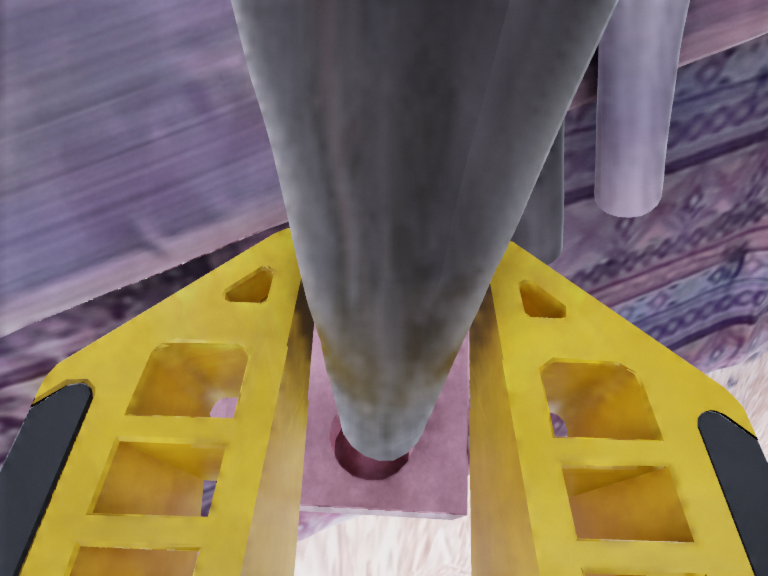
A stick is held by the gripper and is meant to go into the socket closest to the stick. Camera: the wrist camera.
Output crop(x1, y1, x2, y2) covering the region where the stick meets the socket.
crop(260, 290, 510, 540)
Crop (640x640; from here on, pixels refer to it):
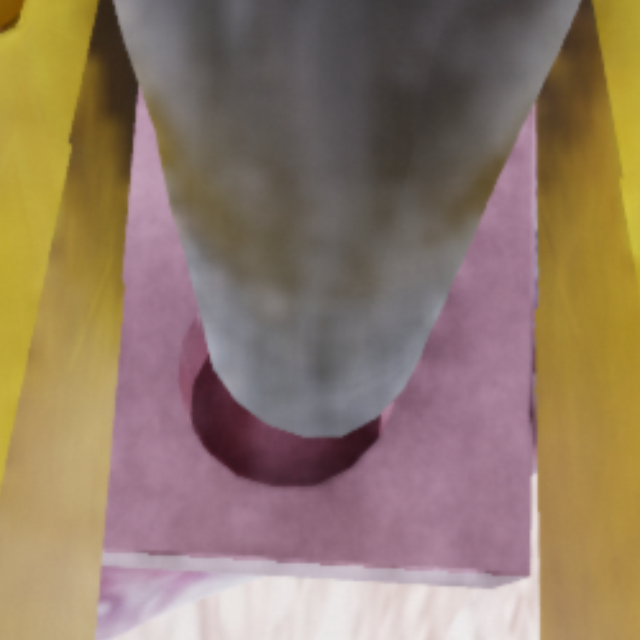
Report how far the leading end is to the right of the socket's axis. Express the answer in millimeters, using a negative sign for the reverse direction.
2.6
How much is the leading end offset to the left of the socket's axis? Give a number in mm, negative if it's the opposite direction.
-2.6
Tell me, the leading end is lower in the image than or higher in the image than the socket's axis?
Higher
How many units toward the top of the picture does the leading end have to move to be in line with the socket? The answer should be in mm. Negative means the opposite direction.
-2.7
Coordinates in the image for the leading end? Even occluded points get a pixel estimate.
(314, 326)
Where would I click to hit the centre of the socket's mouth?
(287, 374)
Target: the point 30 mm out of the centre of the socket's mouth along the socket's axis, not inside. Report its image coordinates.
(290, 324)
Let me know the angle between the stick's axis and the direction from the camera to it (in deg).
10°
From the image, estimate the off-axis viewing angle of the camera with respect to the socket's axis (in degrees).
8°
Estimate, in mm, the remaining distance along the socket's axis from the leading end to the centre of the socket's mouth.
Can't tell exactly when looking along the axis: probably 7 to 27 mm. A side view would help.
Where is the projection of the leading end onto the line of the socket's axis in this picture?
(288, 353)
